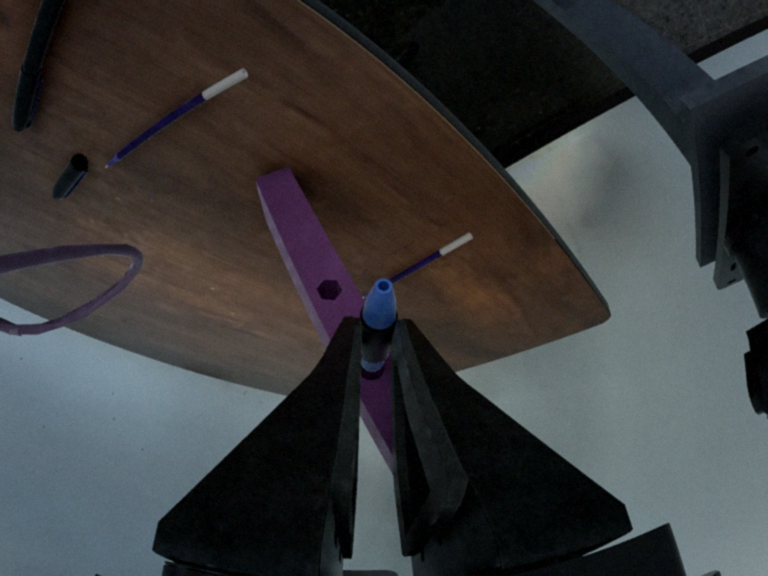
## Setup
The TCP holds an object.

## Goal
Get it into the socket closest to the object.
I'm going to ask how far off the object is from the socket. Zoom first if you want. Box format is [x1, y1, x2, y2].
[330, 320, 430, 420]
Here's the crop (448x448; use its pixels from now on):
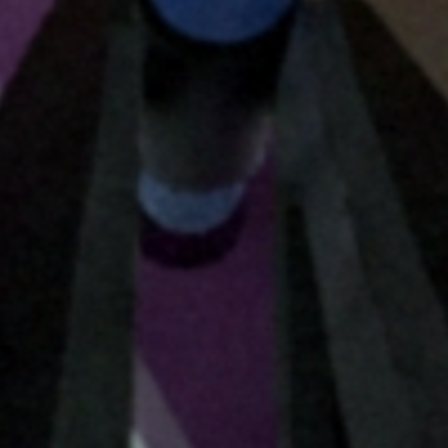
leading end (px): [188, 183]
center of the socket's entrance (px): [182, 207]
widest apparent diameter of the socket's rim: 130 px
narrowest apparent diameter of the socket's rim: 122 px
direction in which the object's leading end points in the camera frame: [-0.08, 0.51, 0.86]
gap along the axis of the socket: 13 mm
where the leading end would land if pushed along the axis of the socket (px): [182, 228]

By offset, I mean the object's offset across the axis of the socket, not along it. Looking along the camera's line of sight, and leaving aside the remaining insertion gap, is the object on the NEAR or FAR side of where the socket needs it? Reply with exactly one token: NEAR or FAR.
NEAR

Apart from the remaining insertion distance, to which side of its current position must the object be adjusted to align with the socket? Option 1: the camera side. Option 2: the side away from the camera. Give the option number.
2

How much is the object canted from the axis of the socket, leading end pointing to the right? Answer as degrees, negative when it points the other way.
0

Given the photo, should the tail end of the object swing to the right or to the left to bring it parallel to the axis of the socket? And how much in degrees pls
0 degrees
